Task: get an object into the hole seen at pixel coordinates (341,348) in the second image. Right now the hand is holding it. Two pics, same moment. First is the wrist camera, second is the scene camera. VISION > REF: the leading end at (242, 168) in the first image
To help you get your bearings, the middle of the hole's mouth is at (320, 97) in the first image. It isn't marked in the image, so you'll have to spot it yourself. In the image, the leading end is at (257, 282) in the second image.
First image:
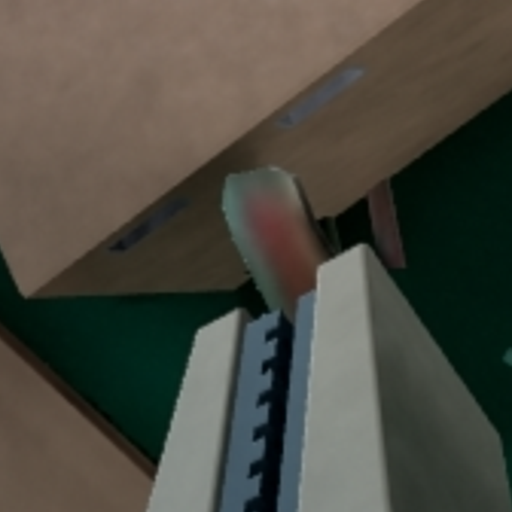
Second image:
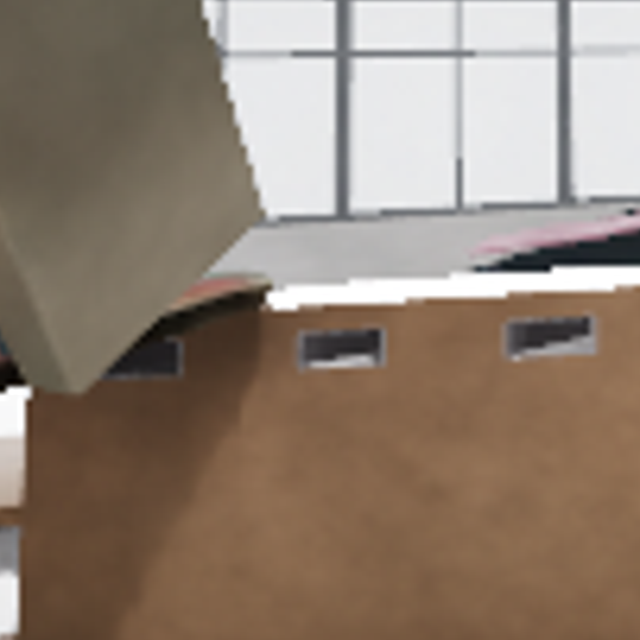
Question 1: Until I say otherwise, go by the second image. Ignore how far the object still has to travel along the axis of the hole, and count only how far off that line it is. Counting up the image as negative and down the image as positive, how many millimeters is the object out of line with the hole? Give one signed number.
-7.0 mm
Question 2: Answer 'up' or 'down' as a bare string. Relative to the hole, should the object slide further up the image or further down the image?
down
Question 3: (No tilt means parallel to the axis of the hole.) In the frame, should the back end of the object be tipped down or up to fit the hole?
up
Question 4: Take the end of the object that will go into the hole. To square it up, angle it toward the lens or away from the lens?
Away from the lens
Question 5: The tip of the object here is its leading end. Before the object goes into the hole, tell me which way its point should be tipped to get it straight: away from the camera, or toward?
Away
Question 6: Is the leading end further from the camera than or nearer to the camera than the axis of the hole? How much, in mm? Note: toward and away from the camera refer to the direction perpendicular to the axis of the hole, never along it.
Further, 5.6 mm
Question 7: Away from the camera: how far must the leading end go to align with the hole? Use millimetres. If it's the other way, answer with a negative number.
-5.6
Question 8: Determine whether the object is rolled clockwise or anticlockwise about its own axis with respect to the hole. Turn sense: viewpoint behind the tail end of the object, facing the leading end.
Clockwise
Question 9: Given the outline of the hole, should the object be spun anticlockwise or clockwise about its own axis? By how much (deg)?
Anticlockwise, 10 deg
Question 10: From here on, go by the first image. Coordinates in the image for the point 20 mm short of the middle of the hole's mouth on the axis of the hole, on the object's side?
(433, 306)
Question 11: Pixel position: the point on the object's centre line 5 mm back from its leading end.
(271, 222)
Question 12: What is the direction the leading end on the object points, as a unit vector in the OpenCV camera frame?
[-0.49, -0.84, 0.25]
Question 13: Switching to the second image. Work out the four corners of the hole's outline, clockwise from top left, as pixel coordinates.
(301, 334), (381, 329), (381, 363), (300, 367)
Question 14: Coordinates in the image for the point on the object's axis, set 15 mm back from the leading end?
(132, 321)
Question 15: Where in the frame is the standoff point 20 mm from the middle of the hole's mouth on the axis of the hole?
(193, 378)
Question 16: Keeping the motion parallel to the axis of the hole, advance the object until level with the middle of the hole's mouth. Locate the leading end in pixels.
(280, 280)
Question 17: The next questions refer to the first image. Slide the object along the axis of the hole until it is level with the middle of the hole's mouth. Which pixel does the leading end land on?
(225, 134)
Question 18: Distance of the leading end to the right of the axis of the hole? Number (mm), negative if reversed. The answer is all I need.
-8.4
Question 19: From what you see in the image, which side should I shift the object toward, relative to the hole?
The right
